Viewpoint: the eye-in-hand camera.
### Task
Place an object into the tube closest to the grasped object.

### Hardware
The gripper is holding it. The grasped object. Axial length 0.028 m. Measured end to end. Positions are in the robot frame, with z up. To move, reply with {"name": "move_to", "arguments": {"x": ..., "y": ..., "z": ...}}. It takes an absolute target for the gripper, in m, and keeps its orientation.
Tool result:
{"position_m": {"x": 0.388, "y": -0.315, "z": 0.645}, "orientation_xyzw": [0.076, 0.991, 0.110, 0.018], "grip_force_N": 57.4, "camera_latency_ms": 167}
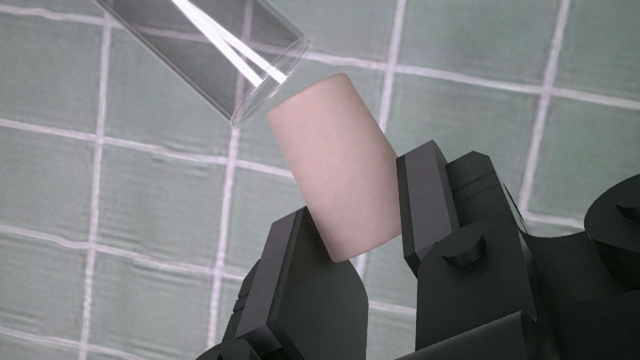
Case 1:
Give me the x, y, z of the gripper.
{"x": 0.388, "y": -0.315, "z": 0.645}
